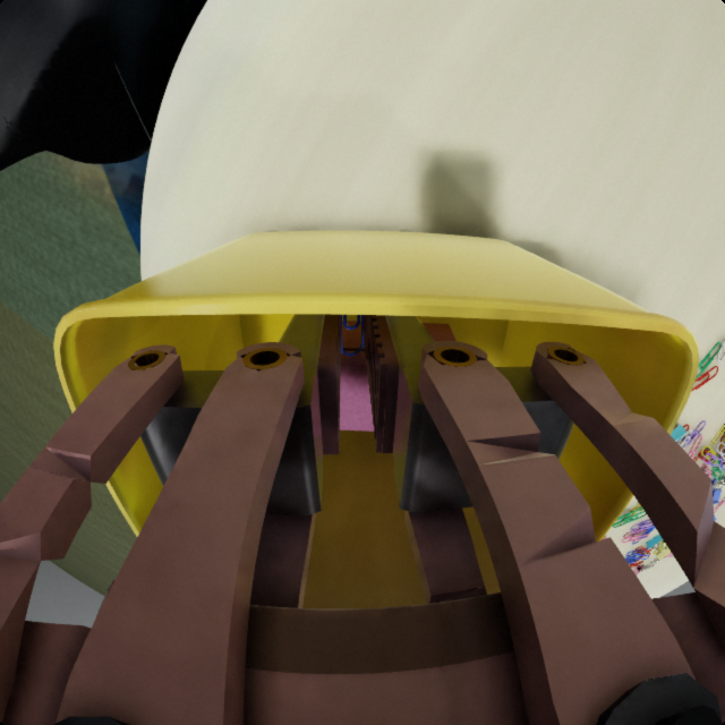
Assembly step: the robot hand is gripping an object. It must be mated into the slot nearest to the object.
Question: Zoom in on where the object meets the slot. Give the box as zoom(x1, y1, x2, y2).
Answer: zoom(280, 280, 400, 400)
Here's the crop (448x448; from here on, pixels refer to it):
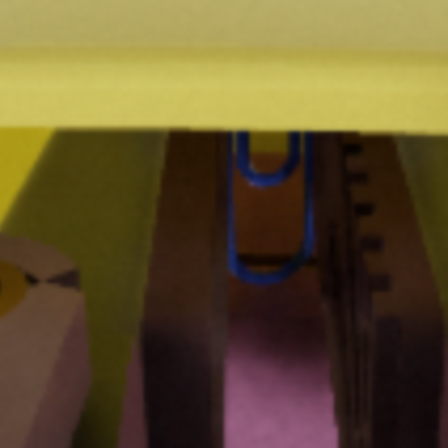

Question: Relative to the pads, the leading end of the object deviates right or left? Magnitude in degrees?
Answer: 0°

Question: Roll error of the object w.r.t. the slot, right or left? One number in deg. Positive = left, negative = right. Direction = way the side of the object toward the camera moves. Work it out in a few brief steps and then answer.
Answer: Across its leading end, its midline runs from (235, 290) to (303, 277)
Matched to the slot, that would run from (233, 282) to (306, 285)
So it's rolled about 26° right
Final answer: -26

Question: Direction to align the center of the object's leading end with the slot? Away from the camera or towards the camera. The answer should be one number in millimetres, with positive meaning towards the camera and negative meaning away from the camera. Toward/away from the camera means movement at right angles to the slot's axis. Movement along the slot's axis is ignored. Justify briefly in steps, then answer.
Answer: Leading end at (269, 283), slot at (273, 260)
Gap along the axis ≈ 1.3 mm
Pushed straight in, it lands at (269, 296)
Its miss has a component of 35.4 px towards the camera
Scale that way ≈ 4.84 px/mm
Offset = 35.4 / 4.84 = 7.3 mm
Final answer: -7.3

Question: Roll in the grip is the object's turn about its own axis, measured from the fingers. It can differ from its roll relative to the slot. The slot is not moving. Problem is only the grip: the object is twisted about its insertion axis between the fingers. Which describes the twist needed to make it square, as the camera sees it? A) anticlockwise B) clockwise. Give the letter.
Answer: B

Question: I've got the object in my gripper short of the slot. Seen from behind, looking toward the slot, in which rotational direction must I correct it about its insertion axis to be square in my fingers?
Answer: Clockwise

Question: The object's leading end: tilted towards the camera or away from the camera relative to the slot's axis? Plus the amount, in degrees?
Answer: 0°

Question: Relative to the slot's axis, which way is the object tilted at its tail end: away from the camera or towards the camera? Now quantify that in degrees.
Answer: 0°
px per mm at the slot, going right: 10.5
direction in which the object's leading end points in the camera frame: [-0.01, 0.88, 0.47]
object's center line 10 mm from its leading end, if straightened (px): (268, 180)
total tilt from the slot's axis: 0°
